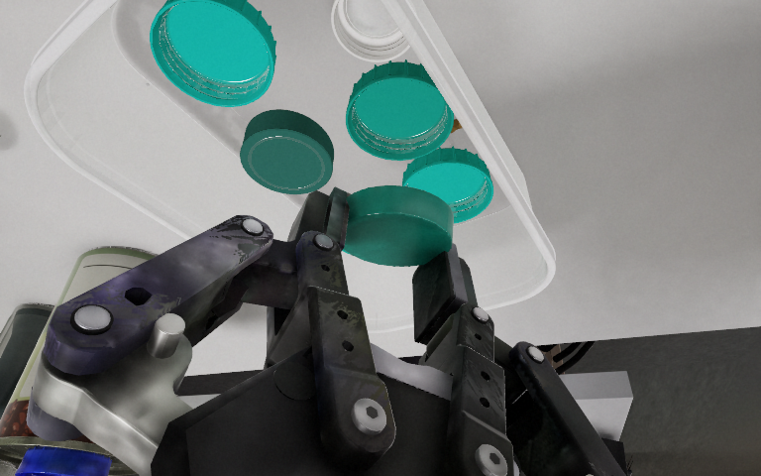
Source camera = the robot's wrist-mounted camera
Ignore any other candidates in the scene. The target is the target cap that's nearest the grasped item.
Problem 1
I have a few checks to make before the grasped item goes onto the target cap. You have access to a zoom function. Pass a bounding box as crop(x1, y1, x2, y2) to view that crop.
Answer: crop(260, 0, 560, 300)
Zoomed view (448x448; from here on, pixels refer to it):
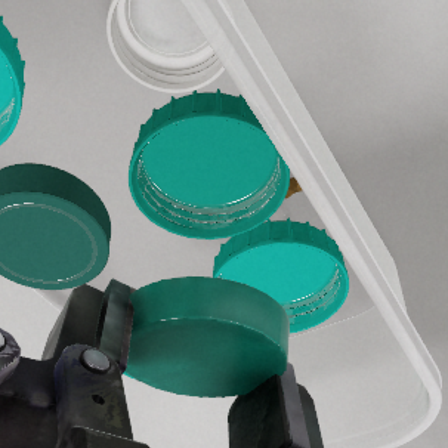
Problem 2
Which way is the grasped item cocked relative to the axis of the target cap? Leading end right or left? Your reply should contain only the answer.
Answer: Right
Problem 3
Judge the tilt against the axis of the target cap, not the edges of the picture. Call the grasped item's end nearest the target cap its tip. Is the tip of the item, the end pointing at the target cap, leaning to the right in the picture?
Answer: Yes
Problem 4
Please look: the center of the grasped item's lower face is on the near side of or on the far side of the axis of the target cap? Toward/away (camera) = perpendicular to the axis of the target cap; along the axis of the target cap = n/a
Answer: Far side
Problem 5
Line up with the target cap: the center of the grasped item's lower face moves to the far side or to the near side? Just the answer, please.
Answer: Near side
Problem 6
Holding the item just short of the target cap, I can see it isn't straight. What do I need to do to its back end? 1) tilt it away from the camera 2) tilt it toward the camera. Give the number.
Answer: 2
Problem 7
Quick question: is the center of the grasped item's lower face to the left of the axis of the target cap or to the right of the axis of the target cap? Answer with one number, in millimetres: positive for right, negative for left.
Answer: -1
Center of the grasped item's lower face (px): (203, 324)
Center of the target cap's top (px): (208, 184)
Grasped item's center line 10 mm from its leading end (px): (200, 361)
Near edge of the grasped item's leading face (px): (203, 275)
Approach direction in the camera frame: [0.04, -0.81, 0.58]
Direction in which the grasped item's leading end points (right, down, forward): [0.09, -0.88, 0.46]
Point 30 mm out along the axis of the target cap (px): (206, 272)
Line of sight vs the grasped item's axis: 60 degrees
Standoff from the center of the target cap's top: 35 mm
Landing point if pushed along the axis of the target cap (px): (205, 223)
